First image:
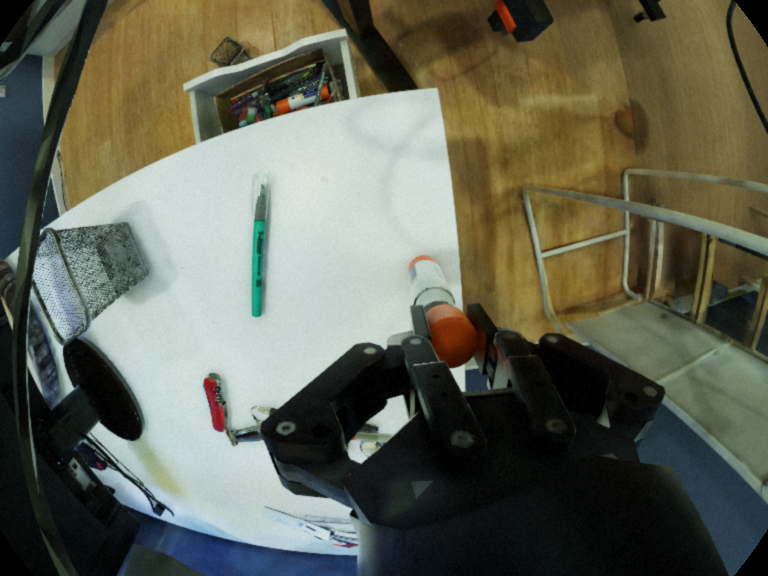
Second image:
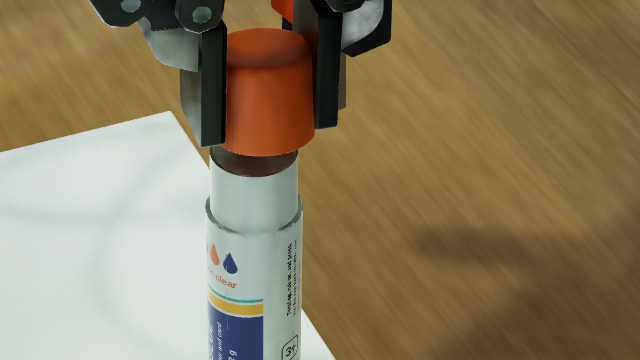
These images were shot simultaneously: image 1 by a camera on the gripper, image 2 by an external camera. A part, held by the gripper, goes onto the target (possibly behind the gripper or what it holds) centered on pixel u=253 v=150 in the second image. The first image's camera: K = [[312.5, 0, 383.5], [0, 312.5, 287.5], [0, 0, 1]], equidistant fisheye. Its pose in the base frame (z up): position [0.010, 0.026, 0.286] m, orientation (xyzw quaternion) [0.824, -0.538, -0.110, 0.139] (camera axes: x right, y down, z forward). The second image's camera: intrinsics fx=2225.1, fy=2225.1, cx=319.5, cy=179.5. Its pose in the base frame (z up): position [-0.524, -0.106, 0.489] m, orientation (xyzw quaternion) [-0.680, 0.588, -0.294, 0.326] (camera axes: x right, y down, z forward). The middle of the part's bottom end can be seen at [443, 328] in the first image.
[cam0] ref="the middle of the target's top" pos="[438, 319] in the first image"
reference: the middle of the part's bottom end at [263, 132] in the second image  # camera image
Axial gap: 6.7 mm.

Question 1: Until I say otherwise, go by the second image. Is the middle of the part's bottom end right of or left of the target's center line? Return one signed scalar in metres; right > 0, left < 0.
0.0027
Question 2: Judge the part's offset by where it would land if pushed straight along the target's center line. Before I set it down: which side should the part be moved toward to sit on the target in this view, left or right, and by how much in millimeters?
Left, 2.7 millimeters
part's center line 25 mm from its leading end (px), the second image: [260, 48]
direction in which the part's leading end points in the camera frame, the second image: [0.02, 0.88, 0.48]
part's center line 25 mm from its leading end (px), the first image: [451, 343]
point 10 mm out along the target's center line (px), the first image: [440, 328]
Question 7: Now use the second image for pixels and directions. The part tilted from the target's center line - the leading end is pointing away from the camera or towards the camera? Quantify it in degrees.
towards, 9 degrees
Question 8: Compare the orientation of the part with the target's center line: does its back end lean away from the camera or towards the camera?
away
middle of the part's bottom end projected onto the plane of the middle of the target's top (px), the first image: [442, 322]
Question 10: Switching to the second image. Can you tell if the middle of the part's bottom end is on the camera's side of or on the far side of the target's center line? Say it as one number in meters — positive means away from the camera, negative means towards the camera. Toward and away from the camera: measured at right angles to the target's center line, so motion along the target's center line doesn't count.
-0.0011
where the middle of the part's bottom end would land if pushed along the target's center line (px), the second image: [263, 152]
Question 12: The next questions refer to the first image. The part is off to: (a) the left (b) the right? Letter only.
b
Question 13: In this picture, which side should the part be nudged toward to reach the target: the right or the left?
It should be nudged toward the left.
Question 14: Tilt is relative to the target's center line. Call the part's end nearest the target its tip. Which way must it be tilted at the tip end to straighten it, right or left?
right
